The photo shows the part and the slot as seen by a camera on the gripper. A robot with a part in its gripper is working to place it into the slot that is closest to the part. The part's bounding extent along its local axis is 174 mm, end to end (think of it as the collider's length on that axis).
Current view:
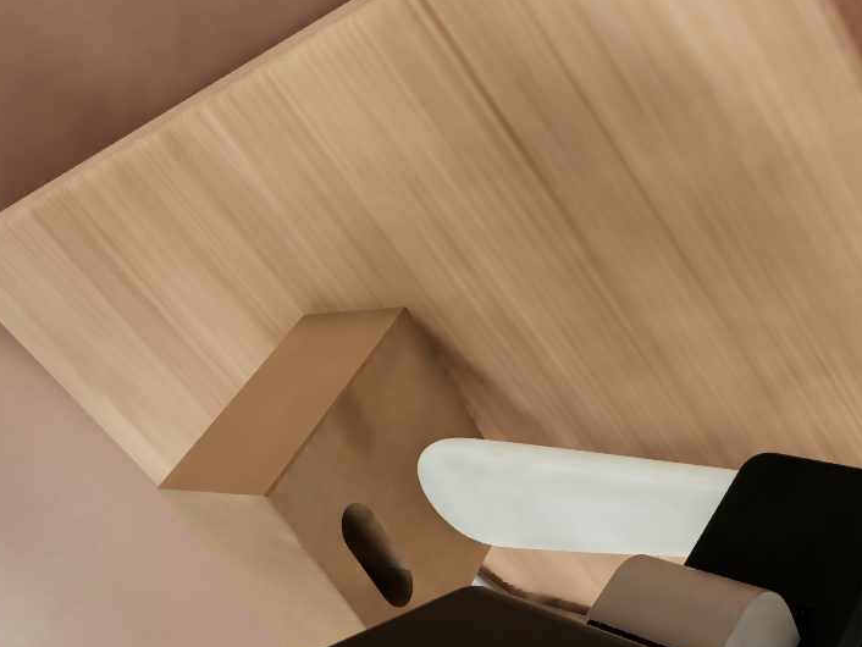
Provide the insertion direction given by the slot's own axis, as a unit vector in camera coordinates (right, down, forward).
[-0.81, 0.09, 0.58]
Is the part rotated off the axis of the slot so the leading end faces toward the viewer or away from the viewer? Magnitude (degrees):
away, 1°
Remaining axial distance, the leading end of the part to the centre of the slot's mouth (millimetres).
10.8 mm
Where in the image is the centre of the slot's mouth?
[378, 556]
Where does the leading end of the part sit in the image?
[429, 489]
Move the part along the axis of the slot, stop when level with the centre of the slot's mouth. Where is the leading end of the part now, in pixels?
[384, 486]
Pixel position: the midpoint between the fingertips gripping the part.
[849, 522]
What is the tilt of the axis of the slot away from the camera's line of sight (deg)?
48°
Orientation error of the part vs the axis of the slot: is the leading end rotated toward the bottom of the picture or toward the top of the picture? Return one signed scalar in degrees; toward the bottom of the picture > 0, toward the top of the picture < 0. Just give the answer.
-1
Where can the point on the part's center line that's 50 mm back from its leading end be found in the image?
[685, 511]
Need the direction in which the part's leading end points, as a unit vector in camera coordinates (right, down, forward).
[-0.79, 0.08, 0.60]
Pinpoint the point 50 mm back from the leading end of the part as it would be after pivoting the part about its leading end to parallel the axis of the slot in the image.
[689, 503]
